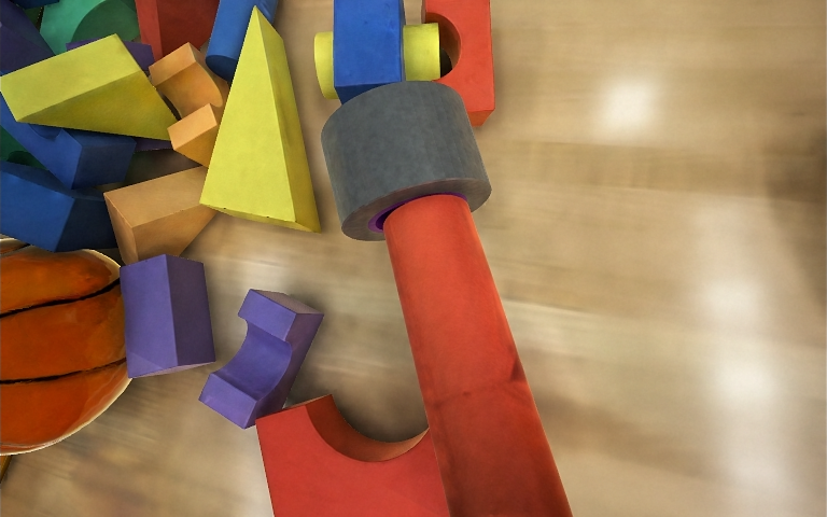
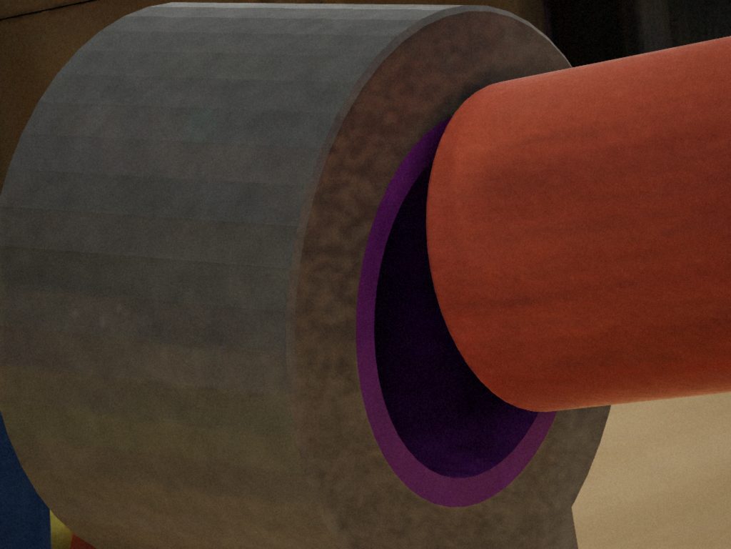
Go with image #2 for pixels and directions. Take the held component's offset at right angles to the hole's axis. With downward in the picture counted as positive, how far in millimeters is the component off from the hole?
-7.3 mm
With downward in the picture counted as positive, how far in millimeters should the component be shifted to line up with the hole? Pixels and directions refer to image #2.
+7.3 mm
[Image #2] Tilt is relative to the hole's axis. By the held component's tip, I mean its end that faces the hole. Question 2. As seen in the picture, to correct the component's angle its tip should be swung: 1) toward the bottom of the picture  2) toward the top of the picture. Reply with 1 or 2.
2
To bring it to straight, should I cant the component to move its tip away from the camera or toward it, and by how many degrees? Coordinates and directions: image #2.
Tip toward the camera, 3°
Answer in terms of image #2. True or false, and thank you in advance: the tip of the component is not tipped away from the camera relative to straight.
False
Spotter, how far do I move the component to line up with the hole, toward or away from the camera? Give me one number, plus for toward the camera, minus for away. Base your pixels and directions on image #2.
+1.5 mm
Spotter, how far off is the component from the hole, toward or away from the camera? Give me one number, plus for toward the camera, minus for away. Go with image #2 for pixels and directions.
-1.5 mm
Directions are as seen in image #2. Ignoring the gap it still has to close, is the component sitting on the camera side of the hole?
No
